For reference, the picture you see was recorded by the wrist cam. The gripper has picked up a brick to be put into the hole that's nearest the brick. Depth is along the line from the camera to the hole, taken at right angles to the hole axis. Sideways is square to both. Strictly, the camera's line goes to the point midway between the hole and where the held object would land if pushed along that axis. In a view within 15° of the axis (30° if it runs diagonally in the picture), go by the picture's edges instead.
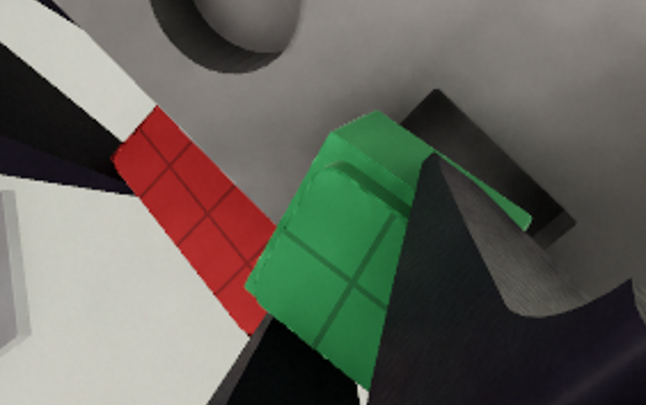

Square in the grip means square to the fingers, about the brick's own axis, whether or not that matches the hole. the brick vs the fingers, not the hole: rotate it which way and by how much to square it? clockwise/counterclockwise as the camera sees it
clockwise, 15.7°

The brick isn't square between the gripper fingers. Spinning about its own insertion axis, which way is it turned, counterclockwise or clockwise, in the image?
counterclockwise

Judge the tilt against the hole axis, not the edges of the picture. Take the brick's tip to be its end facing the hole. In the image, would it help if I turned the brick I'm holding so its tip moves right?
No

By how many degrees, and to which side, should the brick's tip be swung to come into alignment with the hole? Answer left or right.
5.6 degrees, left

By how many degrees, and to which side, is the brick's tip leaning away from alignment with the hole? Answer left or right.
5.6 degrees, right

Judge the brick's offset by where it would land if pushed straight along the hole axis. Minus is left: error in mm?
-3.0 mm

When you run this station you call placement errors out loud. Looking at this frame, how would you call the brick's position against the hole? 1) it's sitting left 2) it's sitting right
1

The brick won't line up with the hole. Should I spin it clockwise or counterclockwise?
Spin it 13.7° clockwise.

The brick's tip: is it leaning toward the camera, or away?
away
